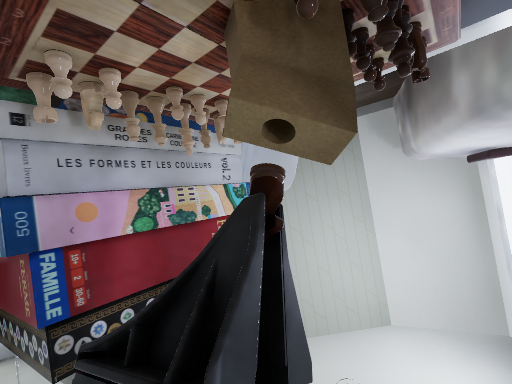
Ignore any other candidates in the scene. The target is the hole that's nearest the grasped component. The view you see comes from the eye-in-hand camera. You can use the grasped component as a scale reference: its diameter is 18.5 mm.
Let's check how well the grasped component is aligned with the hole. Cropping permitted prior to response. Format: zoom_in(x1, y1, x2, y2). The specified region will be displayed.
zoom_in(200, 80, 350, 230)
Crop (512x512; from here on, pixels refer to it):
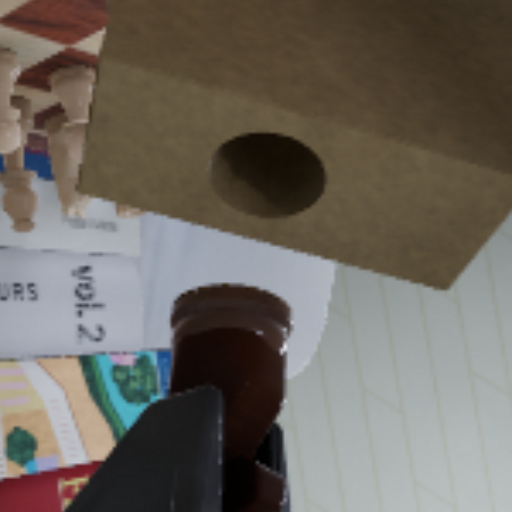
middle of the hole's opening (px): [266, 177]
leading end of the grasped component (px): [231, 313]
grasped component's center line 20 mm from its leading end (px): [224, 437]
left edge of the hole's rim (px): [207, 169]
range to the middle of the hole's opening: 15.7 cm
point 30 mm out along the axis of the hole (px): [244, 323]
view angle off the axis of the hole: 46 degrees
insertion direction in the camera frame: [0.15, -0.85, 0.51]
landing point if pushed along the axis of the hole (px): [253, 176]
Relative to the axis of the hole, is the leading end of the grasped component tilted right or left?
left
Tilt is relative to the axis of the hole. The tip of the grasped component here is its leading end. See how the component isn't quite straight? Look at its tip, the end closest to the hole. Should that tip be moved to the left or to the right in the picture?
Right
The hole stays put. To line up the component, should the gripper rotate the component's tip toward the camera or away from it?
Rotate the tip 7° away from the camera.
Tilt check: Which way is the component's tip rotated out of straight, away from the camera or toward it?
The tip is rotated 7° toward the camera.
